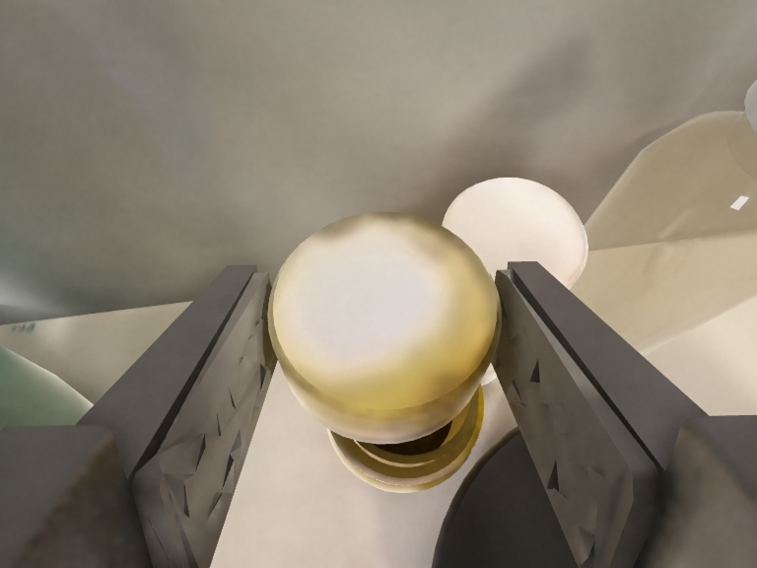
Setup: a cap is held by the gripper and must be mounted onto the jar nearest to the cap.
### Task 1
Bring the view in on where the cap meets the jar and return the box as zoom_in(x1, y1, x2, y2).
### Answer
zoom_in(180, 158, 590, 568)
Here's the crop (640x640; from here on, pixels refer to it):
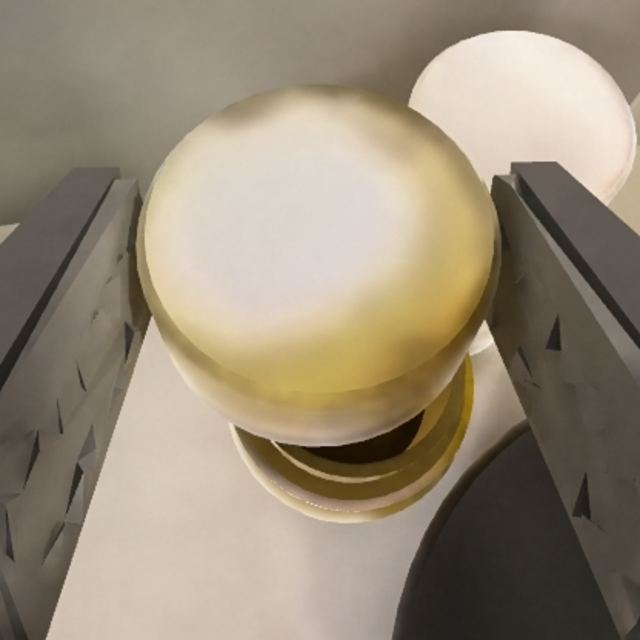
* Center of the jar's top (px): (353, 358)
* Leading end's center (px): (316, 286)
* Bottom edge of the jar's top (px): (357, 479)
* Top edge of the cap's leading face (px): (315, 156)
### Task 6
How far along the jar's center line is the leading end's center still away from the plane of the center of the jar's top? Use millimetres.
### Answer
Can't tell exactly from nearly end-on: about 11 to 22 mm. A side view would help.
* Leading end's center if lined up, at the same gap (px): (360, 328)
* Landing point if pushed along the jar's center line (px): (316, 323)
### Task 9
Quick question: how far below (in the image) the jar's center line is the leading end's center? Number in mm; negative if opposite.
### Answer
-4.2
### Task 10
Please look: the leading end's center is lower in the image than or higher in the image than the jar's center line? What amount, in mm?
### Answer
Higher, 4.2 mm
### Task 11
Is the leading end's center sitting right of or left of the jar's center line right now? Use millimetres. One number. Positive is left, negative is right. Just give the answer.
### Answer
4.4
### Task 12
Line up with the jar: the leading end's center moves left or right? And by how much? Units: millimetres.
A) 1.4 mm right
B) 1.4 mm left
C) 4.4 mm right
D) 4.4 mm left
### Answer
C
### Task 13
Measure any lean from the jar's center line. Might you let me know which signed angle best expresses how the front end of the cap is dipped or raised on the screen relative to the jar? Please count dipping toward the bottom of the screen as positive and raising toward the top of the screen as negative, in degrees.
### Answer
+6°
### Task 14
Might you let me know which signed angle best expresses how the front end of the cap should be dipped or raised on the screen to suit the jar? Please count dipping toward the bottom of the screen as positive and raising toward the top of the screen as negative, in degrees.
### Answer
-6°
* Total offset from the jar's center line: 6.1 mm
